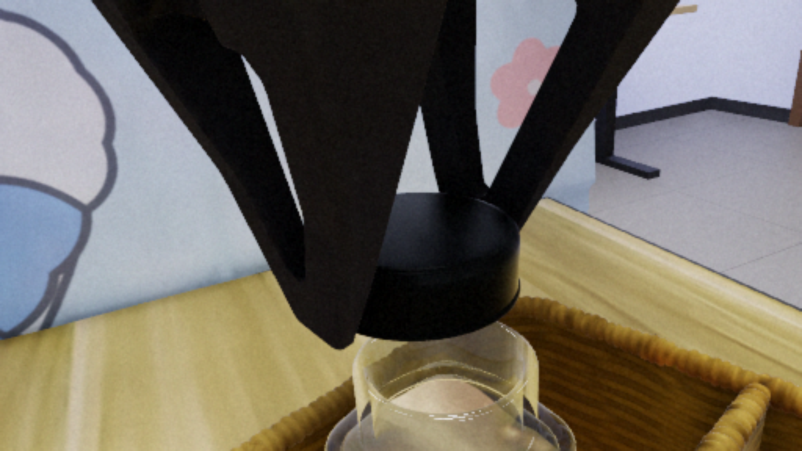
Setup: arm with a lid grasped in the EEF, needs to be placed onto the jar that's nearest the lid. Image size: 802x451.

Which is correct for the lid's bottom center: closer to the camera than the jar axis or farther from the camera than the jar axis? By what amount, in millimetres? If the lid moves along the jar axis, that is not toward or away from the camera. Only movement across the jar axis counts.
9.8 mm farther
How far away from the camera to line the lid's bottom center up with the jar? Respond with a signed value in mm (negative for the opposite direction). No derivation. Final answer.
-9.8
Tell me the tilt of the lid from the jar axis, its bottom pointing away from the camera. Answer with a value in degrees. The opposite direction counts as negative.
0
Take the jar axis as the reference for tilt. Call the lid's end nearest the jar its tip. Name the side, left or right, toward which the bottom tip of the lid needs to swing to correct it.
right
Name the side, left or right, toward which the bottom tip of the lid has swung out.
left
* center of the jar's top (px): (443, 357)
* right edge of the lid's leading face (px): (518, 281)
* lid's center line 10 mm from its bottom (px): (414, 240)
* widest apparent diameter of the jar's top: 185 px
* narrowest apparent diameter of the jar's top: 111 px
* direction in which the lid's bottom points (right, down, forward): [0.03, 0.92, 0.39]
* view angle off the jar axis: 55 deg
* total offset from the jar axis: 10.9 mm
